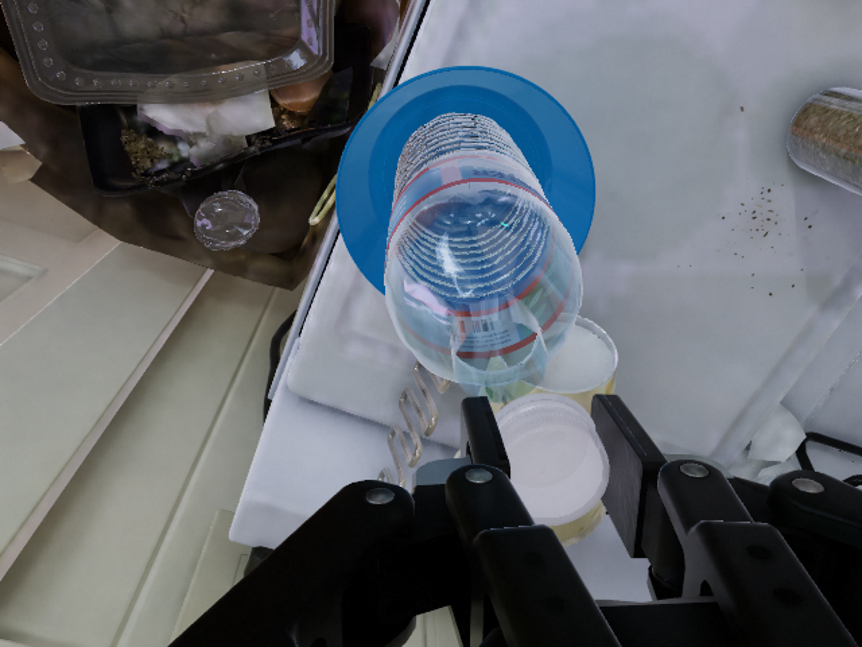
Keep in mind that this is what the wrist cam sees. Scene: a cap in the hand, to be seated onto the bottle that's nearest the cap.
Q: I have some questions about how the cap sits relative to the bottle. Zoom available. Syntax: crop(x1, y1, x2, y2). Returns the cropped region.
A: crop(390, 280, 680, 570)
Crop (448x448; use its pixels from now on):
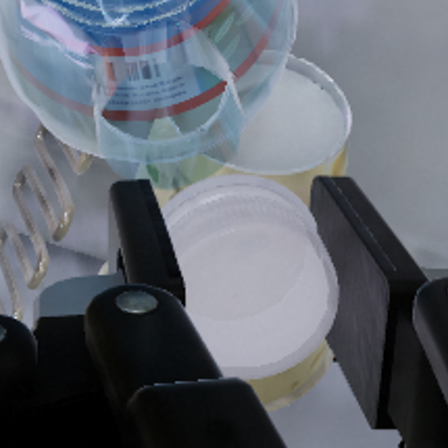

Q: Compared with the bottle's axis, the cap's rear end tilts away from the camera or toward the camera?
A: Toward

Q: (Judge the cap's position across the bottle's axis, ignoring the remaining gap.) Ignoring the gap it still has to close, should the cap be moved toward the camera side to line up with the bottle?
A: Yes

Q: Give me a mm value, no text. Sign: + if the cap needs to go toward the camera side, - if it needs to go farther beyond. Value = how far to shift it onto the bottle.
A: 16.4
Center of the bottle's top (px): (170, 128)
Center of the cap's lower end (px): (231, 255)
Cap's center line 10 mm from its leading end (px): (243, 288)
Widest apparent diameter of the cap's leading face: 179 px
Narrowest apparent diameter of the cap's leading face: 156 px
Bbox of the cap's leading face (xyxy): [142, 173, 319, 332]
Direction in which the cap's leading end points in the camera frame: [-0.03, -0.33, 0.94]
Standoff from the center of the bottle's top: 15.1 mm
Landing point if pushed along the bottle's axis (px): (215, 202)
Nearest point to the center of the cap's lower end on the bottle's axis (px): (182, 177)
